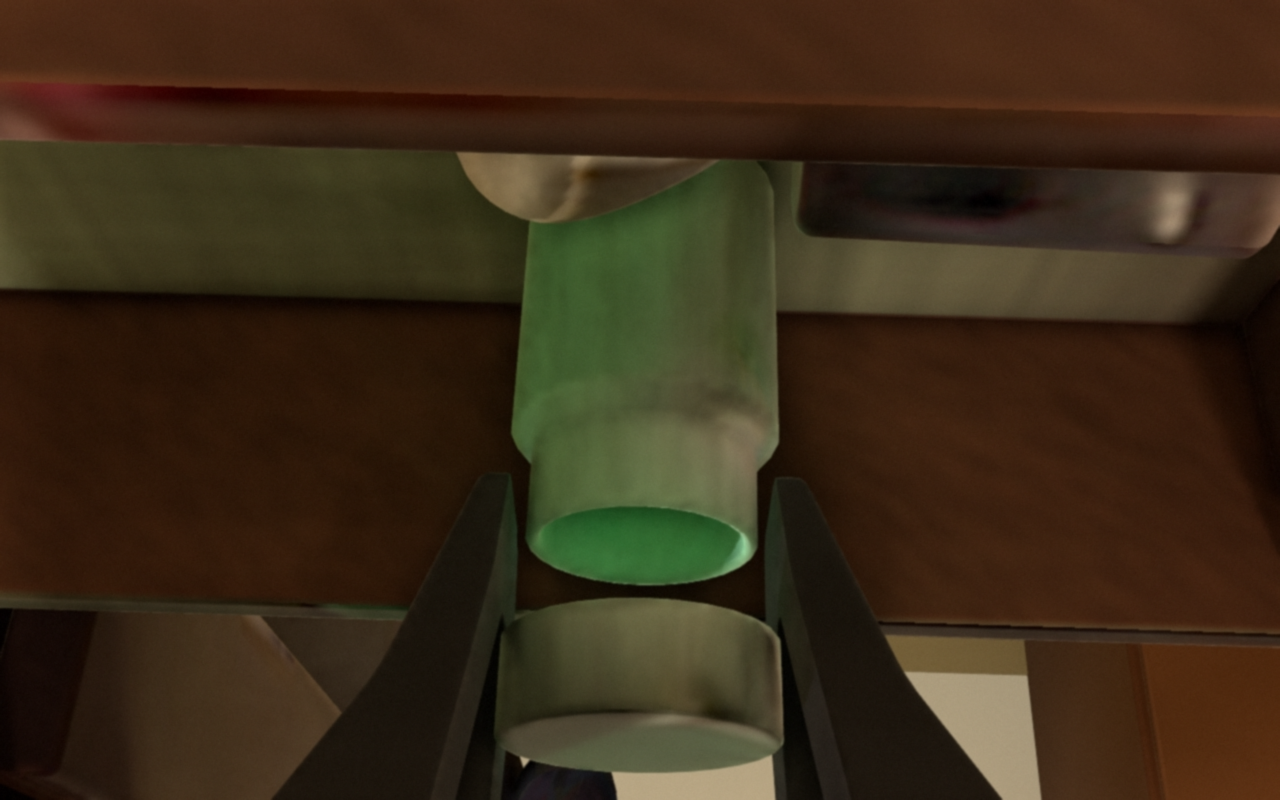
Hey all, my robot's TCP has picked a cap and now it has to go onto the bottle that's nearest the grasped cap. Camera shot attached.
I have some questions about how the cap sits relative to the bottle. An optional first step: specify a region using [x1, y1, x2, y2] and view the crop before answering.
[470, 380, 890, 800]
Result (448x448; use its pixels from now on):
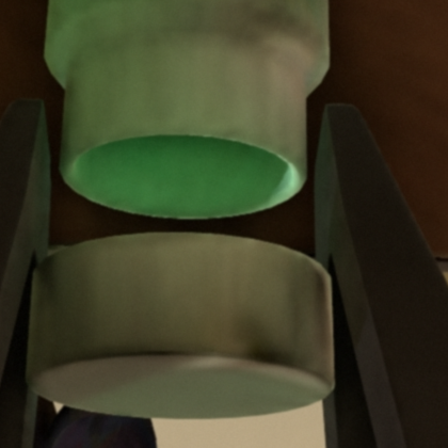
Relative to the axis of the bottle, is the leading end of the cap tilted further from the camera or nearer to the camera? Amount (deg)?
0°
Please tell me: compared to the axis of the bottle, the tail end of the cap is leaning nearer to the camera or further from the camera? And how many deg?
0°
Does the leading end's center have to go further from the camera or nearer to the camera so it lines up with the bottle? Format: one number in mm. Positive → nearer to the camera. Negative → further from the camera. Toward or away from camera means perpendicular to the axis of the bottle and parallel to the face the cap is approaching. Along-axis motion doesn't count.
2.9
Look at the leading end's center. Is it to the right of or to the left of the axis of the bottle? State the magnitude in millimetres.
Right, 0.2 mm
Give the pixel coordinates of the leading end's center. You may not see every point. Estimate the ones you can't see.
[181, 278]
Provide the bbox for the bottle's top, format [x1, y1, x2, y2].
[58, 130, 306, 220]
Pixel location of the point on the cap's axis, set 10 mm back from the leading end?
[179, 380]
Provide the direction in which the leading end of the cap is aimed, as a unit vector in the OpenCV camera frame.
[0.02, -0.89, 0.46]
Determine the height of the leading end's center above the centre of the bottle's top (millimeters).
9.3 mm
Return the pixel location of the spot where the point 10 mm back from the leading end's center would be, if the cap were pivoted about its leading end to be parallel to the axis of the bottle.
[178, 379]
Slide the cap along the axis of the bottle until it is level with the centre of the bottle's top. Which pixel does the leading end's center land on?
[184, 189]
